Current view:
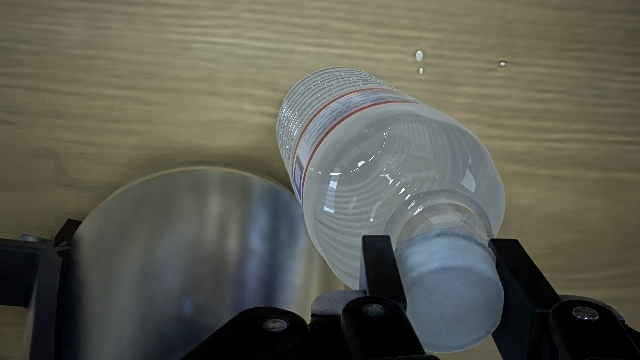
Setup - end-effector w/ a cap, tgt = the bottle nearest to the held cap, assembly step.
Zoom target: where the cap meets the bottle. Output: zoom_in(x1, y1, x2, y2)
zoom_in(320, 120, 560, 360)
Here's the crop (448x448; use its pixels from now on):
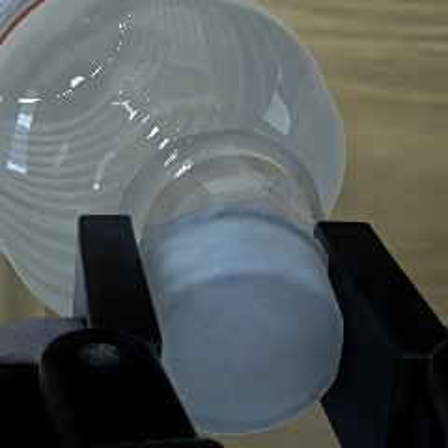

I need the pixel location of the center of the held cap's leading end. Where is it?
x=223, y=297

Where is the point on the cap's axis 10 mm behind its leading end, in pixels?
x=236, y=345

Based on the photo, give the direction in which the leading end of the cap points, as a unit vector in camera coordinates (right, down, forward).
[0.00, -0.47, 0.88]

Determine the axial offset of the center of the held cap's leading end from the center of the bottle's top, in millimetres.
6.4

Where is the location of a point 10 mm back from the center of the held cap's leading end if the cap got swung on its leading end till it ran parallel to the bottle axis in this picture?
x=248, y=330

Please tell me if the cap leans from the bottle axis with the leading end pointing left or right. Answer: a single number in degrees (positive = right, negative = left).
7

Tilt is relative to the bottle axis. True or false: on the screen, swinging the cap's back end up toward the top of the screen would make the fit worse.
False

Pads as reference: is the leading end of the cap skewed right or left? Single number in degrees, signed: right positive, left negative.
0

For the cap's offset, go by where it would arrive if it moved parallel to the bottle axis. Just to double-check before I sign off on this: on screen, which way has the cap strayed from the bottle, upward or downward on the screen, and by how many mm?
Downward, 2.3 mm

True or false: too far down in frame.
True
